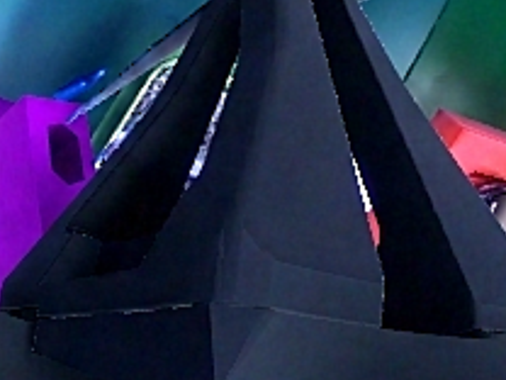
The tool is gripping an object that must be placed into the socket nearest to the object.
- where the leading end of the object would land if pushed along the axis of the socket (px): (69, 150)

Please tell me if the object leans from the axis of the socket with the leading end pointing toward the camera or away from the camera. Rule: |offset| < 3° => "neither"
neither

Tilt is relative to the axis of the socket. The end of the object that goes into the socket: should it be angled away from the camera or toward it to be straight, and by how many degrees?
Toward the camera, 2°

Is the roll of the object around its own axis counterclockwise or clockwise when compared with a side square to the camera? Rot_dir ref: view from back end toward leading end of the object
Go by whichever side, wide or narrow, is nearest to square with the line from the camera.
clockwise
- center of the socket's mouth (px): (65, 153)

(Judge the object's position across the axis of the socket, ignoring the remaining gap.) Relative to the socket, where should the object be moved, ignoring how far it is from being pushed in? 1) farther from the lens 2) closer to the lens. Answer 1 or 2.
2

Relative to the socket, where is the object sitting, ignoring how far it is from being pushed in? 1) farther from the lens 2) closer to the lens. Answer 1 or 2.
1

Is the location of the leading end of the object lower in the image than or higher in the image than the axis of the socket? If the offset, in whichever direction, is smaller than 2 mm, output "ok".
ok
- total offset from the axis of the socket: 1.8 mm
